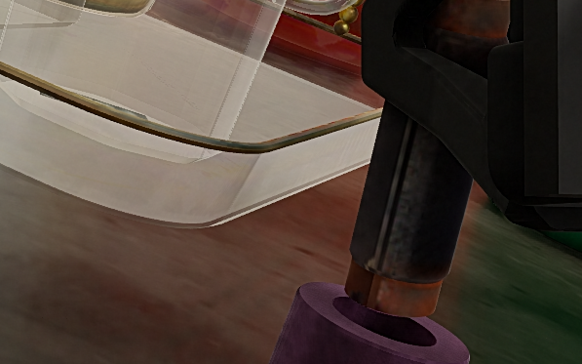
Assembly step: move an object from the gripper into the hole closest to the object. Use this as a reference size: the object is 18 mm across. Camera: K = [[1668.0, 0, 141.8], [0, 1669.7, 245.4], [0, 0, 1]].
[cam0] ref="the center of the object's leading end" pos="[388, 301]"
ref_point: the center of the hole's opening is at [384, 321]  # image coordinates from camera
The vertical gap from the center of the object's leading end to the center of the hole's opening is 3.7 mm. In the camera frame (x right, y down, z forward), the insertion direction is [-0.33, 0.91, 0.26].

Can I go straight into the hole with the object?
No. Tilt the object's upper end 8° right and 5° away from the camera, pivoting on its lower end. Then guide it straight in.
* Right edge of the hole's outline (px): [436, 342]
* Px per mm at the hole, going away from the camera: 1.4
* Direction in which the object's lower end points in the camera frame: [-0.18, 0.93, 0.32]
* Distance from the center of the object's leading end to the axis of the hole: 1 mm
